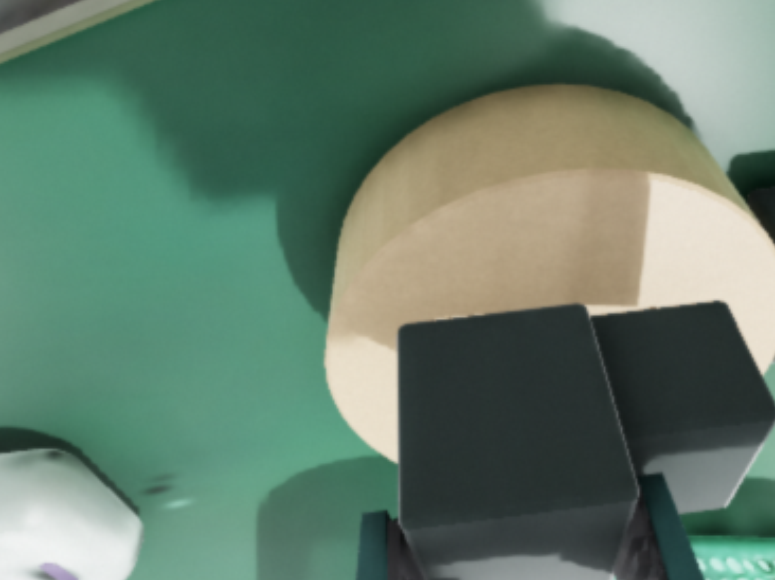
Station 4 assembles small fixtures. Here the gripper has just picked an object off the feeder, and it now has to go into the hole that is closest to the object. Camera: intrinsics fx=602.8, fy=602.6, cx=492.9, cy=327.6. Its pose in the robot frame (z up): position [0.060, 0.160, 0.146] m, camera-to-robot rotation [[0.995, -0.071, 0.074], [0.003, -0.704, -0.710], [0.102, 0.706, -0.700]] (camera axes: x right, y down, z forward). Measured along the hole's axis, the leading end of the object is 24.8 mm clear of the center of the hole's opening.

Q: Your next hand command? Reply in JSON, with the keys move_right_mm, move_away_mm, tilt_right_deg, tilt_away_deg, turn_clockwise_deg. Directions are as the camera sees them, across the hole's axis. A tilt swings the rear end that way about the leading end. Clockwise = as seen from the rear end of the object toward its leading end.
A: {"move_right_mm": -0.4, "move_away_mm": 29.5, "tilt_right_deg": 1, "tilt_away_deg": -5, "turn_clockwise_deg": 2}

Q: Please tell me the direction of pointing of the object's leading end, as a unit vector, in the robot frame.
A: [-0.01, 0.08, -1.00]

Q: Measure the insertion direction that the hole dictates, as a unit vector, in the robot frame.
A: [0.00, 0.00, -1.00]

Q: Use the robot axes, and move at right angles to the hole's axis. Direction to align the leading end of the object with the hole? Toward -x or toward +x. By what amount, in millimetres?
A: 6.4 mm +x

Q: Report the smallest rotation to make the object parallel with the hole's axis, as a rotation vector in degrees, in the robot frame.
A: [-5, 0, 0]
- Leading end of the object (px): (561, 374)
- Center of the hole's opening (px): (559, 372)
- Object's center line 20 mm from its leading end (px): (580, 460)
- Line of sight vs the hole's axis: 50.8°
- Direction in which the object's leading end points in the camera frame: [-0.11, -0.76, 0.64]
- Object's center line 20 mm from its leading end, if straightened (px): (580, 455)
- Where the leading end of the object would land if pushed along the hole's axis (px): (542, 295)
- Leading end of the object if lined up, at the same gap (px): (577, 448)
